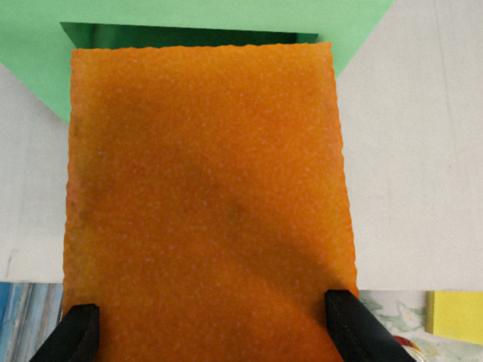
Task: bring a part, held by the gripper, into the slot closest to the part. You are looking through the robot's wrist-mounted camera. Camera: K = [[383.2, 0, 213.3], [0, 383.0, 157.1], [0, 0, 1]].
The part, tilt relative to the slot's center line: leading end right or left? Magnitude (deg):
left, 5 deg

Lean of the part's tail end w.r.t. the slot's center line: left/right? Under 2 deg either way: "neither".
right

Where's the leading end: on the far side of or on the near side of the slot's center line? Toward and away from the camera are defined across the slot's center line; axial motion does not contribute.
near side

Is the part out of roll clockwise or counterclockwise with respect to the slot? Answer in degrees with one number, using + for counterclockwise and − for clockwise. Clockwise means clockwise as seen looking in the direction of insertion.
0

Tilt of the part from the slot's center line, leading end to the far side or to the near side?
near side
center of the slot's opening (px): [190, 50]
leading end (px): [202, 61]
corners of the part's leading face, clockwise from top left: [70, 47], [331, 40], [309, 71], [95, 78]
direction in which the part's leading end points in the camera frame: [-0.04, -0.99, 0.16]
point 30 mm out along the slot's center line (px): [185, 149]
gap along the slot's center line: 0.004 m
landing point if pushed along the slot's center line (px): [203, 47]
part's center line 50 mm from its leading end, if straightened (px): [193, 240]
